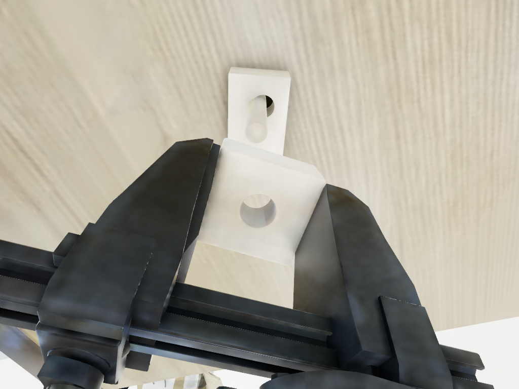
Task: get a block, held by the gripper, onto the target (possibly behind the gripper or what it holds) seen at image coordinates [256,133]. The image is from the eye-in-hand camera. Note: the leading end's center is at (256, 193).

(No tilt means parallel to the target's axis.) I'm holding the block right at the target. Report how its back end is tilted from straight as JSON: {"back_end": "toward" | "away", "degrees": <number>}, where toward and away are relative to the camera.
{"back_end": "toward", "degrees": 12}
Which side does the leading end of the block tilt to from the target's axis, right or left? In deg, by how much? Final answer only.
left, 3°
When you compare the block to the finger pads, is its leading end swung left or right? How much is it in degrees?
0°
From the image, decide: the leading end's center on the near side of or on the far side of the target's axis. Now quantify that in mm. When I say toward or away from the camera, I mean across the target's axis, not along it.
far side, 7.1 mm
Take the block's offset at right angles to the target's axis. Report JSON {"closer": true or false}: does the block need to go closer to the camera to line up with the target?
{"closer": true}
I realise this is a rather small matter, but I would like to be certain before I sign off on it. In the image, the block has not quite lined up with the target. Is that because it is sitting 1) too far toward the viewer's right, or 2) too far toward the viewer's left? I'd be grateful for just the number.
1
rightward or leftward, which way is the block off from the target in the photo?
rightward
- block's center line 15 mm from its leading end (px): (258, 211)
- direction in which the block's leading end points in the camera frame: [-0.05, -0.35, 0.94]
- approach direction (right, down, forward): [0.01, -0.54, 0.84]
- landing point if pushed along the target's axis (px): (257, 149)
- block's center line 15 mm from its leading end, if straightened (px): (255, 221)
